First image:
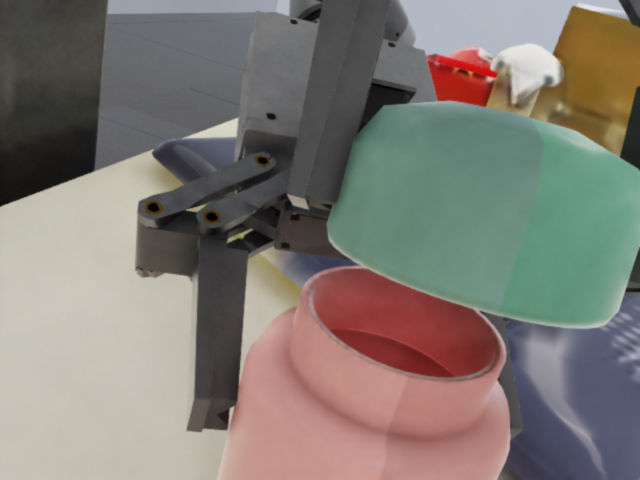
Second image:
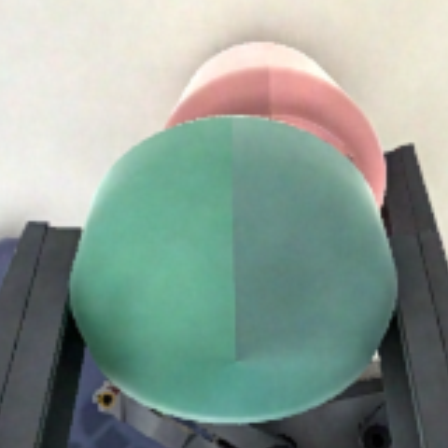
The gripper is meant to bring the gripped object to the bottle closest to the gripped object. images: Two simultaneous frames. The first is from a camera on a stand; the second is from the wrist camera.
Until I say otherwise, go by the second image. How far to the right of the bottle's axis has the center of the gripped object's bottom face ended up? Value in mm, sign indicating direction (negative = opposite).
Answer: -10
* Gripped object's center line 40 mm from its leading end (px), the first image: x=511, y=116
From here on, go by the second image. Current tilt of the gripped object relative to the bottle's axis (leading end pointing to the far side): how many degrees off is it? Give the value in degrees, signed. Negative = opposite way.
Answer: -12
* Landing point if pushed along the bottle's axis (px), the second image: x=236, y=215
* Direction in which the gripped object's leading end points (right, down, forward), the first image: [-0.24, 0.94, 0.22]
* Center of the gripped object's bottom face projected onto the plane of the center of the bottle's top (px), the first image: x=440, y=327
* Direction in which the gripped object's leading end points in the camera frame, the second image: [-0.05, -0.62, 0.78]
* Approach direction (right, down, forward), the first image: [-0.24, 0.87, 0.42]
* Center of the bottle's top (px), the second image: x=272, y=215
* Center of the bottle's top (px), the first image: x=403, y=317
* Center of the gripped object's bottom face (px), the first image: x=463, y=269
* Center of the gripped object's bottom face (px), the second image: x=235, y=241
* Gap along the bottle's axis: 18 mm
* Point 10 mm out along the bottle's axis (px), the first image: x=414, y=286
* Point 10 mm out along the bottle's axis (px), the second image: x=273, y=229
